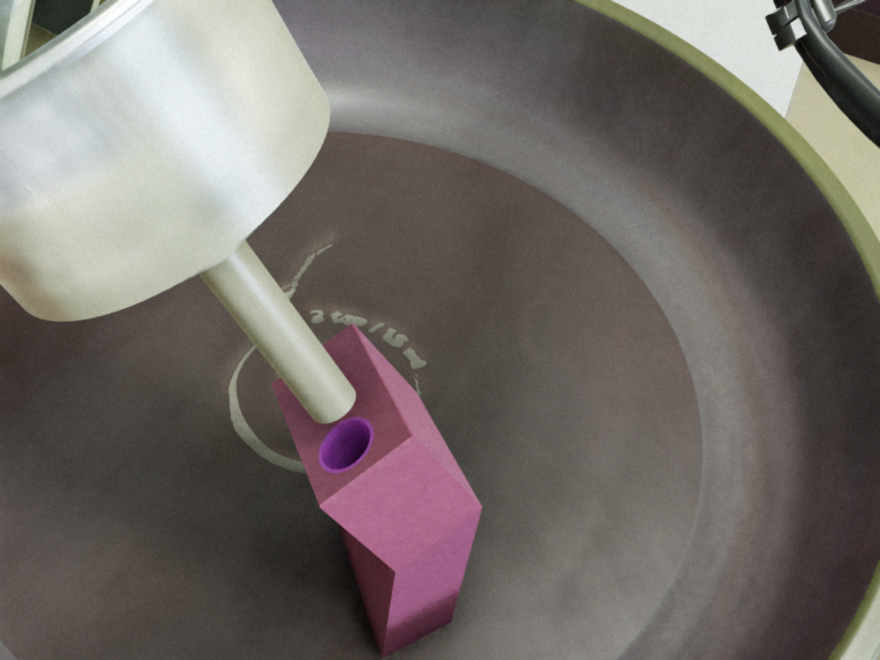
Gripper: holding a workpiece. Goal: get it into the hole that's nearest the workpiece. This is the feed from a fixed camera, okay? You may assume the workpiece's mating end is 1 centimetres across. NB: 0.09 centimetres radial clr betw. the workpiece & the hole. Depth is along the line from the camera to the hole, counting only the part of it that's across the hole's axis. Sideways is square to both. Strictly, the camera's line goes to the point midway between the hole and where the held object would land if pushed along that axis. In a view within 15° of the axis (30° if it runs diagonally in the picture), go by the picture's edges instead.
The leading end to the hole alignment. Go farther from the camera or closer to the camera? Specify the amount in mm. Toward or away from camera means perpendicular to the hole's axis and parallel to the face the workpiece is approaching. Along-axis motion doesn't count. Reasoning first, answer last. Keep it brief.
Leading end at (333, 403), hole at (345, 444)
Gap along the axis ≈ 10.7 mm
Pushed straight in, it lands at (362, 432)
Its miss has a component of 3.6 px closer to the camera
Scale that way ≈ 3.21 px/mm
Offset = 3.6 / 3.21 = 1.1 mm
=> 1.1 mm farther

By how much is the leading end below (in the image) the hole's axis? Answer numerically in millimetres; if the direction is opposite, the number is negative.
-4.2

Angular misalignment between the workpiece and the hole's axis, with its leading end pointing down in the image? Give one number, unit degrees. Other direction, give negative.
7

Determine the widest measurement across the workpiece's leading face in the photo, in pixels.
51

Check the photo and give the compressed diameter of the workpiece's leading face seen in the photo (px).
30

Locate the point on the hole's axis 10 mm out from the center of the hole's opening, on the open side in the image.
(318, 418)

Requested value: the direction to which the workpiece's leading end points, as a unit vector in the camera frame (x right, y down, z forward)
[0.42, 0.68, 0.61]

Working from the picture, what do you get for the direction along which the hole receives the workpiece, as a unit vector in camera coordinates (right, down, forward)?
[0.49, 0.59, 0.64]

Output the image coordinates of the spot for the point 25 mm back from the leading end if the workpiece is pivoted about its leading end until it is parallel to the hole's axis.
(257, 329)

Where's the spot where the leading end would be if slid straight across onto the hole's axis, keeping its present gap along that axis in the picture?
(316, 416)
